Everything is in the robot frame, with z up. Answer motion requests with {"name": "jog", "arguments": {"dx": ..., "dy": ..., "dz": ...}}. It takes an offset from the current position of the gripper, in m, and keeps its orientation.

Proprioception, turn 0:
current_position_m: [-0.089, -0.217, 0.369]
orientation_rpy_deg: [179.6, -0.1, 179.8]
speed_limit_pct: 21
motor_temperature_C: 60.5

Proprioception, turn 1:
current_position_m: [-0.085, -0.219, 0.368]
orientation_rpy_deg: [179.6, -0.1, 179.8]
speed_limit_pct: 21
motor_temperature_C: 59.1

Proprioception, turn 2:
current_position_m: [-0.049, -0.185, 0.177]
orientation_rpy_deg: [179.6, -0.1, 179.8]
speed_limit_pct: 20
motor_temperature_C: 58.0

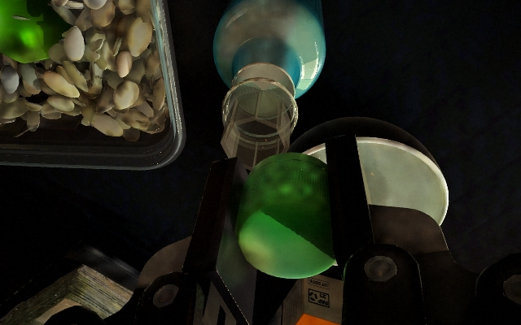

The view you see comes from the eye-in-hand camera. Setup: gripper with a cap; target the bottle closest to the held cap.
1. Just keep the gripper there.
{"name": "jog", "arguments": {"dx": 0.000, "dy": 0.000, "dz": 0.000}}

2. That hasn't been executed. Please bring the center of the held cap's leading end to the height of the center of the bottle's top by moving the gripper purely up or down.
{"name": "jog", "arguments": {"dx": 0.000, "dy": 0.000, "dz": -0.021}}
